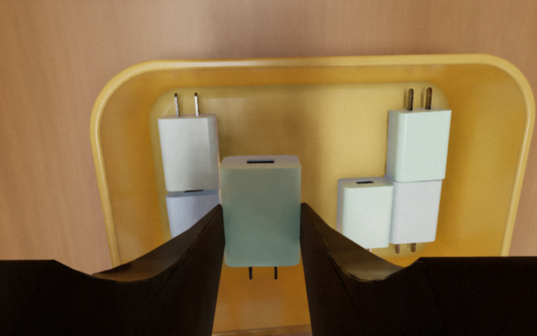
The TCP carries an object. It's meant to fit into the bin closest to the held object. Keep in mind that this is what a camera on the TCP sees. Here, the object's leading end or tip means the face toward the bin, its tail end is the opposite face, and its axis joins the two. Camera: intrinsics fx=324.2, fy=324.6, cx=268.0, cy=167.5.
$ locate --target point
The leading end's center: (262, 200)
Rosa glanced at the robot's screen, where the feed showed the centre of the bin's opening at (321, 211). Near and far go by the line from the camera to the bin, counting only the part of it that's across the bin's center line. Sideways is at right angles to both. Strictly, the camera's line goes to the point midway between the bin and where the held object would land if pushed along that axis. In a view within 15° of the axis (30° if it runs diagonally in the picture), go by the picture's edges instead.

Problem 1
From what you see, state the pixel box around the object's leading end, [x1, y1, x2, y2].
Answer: [227, 154, 294, 242]
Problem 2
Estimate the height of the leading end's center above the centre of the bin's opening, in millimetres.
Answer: 10.9
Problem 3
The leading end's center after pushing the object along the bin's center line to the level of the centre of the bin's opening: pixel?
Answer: (260, 193)
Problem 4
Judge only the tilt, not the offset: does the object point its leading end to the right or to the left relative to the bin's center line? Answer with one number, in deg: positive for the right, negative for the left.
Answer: +5
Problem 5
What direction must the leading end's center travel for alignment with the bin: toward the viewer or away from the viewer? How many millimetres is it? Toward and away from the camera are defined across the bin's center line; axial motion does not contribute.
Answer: 23.4 mm away
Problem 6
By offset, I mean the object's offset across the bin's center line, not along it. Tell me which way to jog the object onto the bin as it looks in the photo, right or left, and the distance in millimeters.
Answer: Right, 27.4 millimeters
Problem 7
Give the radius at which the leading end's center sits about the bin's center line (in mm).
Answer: 36.1
